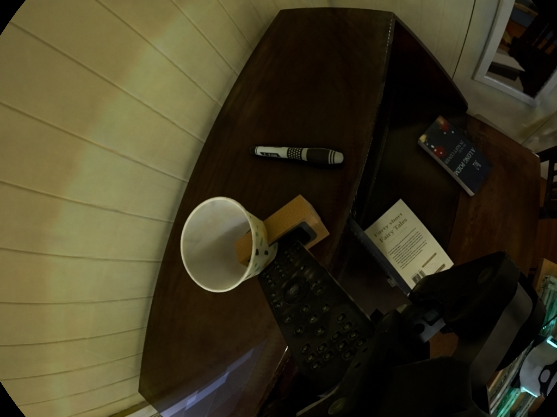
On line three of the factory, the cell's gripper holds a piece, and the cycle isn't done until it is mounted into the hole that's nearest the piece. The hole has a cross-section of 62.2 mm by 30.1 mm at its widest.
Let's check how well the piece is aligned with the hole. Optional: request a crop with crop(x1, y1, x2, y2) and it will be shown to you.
crop(180, 150, 420, 390)
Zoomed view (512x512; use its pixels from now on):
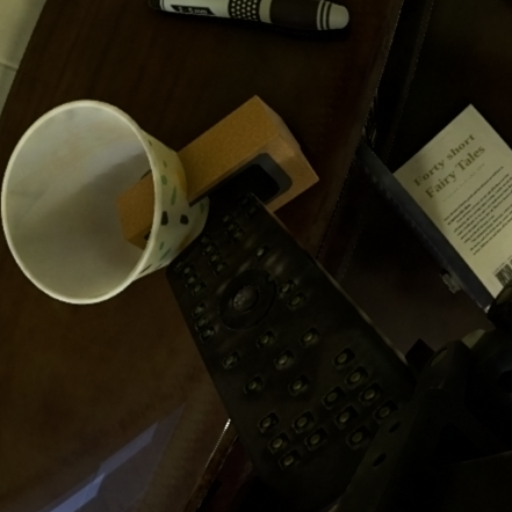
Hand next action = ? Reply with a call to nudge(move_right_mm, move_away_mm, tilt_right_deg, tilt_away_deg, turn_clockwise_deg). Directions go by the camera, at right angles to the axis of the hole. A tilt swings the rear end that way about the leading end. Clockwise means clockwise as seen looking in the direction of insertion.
nudge(6.4, -3.4, -7, 18, 1)
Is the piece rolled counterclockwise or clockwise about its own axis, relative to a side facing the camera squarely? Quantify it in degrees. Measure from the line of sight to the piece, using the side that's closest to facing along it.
15 deg counterclockwise
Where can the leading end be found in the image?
(218, 241)
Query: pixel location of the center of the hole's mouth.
(220, 210)
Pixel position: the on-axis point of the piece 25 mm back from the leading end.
(237, 269)
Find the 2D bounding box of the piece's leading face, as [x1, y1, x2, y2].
[164, 189, 270, 287]
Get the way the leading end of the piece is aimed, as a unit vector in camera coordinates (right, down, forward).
[-0.32, -0.32, 0.89]
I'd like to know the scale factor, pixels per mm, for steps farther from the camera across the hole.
1.2
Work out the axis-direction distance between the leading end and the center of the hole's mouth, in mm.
14.4
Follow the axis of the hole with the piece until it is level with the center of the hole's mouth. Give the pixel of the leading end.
(209, 219)
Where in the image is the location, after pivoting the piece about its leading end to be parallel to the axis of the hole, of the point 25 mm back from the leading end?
(234, 282)
